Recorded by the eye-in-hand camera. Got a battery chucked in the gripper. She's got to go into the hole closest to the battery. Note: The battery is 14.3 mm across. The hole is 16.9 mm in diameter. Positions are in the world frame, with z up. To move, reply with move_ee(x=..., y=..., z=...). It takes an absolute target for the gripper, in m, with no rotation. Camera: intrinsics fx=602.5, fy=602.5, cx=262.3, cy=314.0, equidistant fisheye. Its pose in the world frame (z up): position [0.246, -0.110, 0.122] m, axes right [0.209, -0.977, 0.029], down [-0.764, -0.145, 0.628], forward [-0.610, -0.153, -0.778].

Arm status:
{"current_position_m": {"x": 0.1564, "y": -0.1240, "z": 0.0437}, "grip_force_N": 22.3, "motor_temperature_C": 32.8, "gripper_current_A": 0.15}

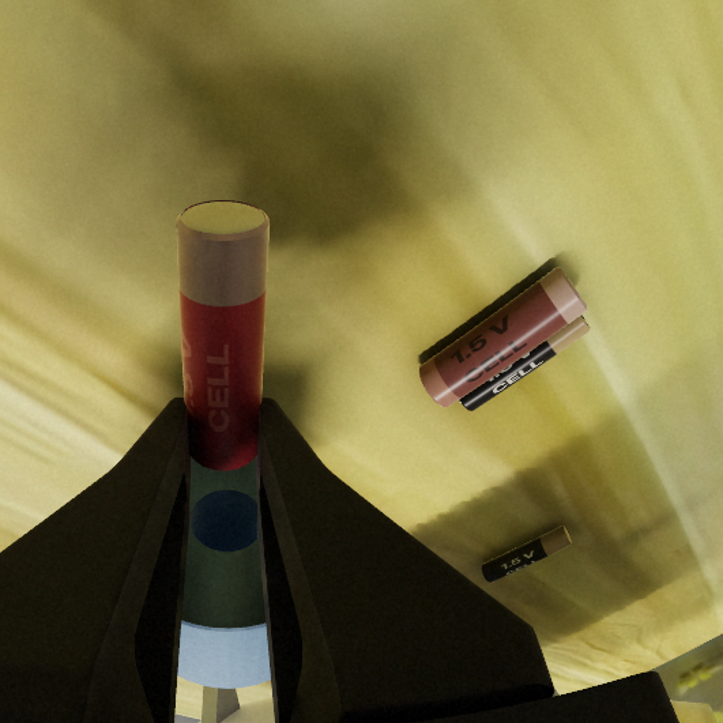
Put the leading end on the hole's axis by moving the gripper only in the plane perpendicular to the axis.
move_ee(x=0.1565, y=-0.1247, z=0.0456)
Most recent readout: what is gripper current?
0.15 A
